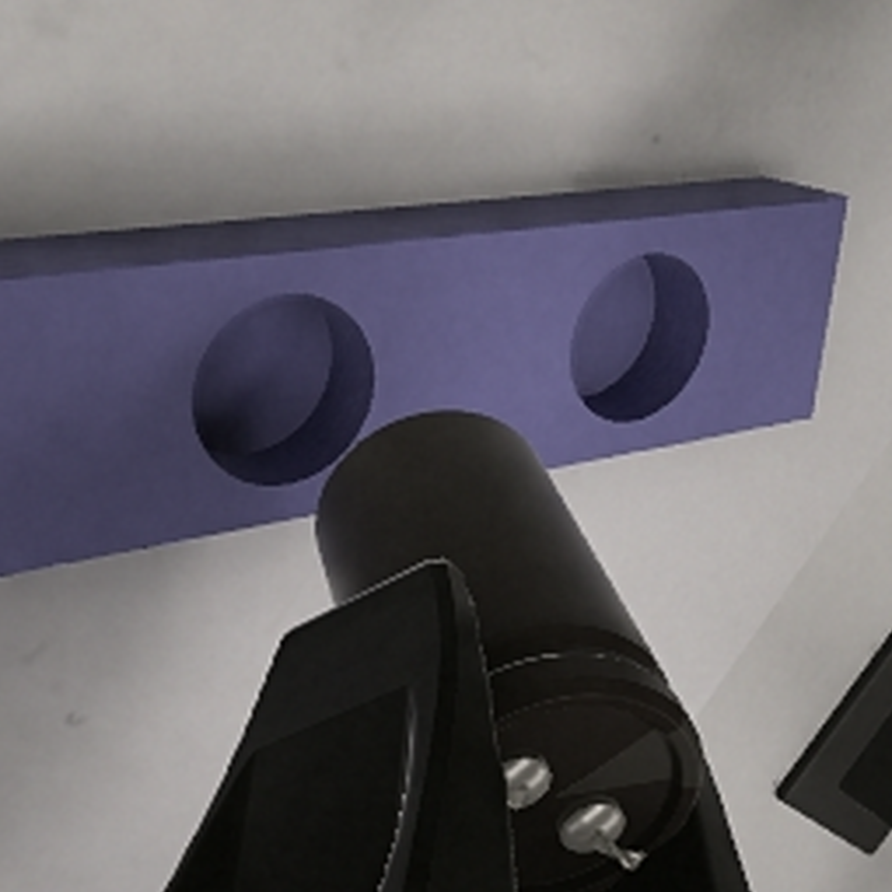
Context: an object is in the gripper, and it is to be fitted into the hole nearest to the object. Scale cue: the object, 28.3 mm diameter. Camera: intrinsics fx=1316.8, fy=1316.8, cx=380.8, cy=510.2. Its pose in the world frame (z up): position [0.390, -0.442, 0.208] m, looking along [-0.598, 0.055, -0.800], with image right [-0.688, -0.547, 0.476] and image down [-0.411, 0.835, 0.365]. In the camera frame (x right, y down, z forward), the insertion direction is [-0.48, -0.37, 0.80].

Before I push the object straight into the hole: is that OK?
Not yet. Tilt the object's rear end 16.8° right and 8.7° up in the image, pivoting on its leading end. Move the object 0.0091 m right and 0.0059 m down in the image. Then guide it straight in.
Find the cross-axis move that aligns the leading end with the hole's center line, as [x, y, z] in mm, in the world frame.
[-10.8, -1.1, 0.0]
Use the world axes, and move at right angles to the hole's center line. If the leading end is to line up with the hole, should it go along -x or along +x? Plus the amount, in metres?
-x, 0.0108 m
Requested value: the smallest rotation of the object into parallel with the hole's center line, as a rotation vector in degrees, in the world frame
[17, -8, 0]
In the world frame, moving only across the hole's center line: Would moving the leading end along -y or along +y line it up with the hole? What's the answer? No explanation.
-y
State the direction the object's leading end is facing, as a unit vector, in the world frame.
[-0.13, -0.30, -0.95]
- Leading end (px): [430, 509]
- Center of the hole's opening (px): [286, 392]
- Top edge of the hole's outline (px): [283, 294]
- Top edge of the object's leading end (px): [436, 404]
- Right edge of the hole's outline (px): [374, 376]
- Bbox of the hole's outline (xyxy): [191, 293, 374, 485]
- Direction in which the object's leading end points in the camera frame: [-0.20, -0.54, 0.82]
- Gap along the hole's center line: 0.0614 m
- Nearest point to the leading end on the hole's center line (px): [493, 537]
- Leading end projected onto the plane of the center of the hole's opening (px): [232, 366]
